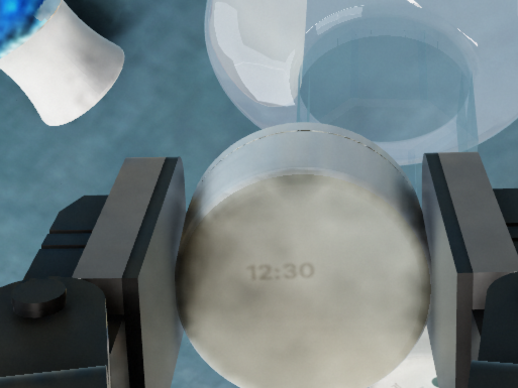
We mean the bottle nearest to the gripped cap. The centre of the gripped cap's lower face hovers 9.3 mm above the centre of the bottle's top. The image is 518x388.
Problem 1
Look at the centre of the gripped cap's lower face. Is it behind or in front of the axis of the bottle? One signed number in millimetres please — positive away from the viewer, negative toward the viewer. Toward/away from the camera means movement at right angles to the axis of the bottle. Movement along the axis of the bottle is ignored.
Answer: 3.6
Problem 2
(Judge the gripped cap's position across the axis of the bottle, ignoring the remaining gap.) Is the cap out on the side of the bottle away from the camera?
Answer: Yes
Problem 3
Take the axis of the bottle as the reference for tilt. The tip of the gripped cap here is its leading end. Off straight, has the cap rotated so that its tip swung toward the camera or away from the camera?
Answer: Away from the camera
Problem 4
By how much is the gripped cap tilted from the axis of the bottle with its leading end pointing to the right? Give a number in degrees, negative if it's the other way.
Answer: -1
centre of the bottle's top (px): (385, 165)
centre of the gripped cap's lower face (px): (305, 232)
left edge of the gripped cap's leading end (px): (186, 230)
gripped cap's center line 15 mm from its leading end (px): (303, 284)
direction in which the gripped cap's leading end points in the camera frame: [0.00, -0.30, 0.95]
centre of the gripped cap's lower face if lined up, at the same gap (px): (386, 215)
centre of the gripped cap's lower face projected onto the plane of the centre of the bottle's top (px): (307, 181)
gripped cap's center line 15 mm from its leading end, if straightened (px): (300, 323)
